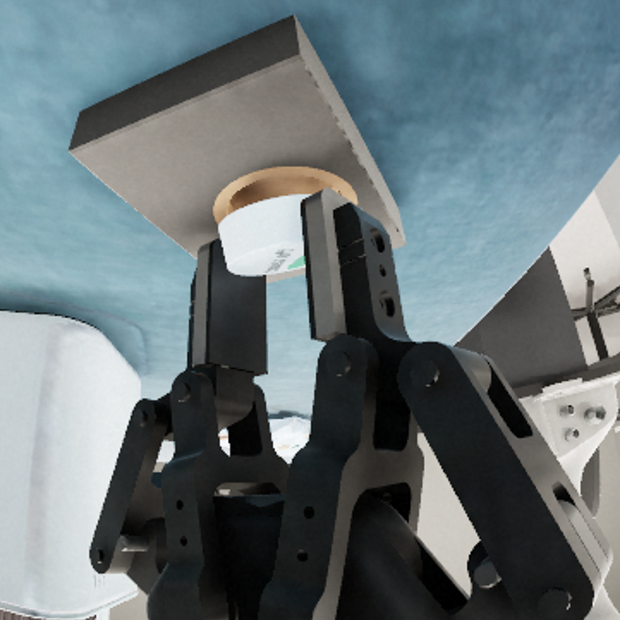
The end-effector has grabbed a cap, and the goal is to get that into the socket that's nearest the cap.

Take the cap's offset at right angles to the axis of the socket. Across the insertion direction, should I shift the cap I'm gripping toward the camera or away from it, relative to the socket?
I should shift it away from the camera.
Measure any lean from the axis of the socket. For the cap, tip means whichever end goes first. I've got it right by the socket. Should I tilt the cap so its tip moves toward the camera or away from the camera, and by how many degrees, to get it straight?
Tip away from the camera, 15°
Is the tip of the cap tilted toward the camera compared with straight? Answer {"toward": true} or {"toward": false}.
{"toward": true}
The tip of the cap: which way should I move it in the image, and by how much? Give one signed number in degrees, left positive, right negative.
-8°
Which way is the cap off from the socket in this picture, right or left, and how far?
Left, 2.7 mm
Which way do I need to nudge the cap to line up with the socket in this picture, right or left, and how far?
Right, 2.7 mm
